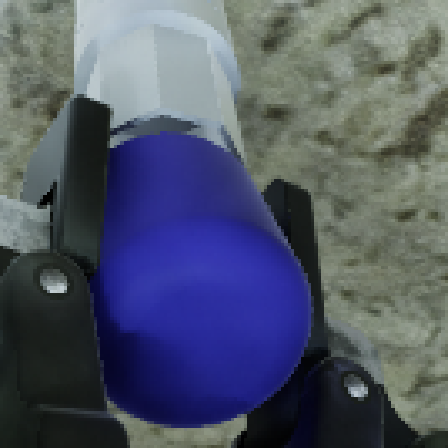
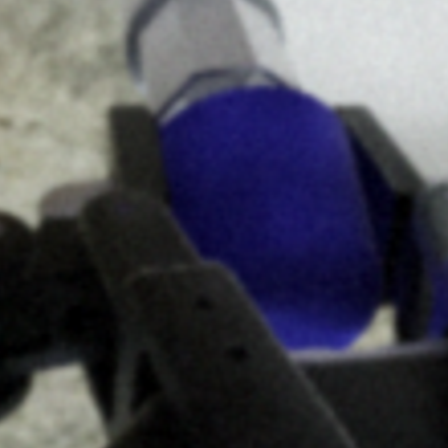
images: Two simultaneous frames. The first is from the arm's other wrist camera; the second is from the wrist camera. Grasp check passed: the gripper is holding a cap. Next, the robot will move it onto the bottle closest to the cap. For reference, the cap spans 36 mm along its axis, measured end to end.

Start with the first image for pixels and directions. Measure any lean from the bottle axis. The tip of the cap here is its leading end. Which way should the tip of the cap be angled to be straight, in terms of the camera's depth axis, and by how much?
Toward the camera, 9.6°
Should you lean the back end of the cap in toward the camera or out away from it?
away
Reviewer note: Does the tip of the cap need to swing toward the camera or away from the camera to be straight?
The tip needs to swing 9.6° toward the camera.
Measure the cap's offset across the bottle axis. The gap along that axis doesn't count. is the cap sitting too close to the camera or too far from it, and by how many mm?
too far from the camera, 1.7 mm
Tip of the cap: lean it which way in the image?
Right
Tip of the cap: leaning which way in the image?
Left
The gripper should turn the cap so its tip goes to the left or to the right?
So the tip goes to the right.
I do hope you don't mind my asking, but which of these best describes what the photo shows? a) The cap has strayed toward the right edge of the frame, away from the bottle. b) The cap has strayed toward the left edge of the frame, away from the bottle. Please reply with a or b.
b
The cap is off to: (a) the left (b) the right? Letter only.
a
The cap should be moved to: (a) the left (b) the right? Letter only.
b
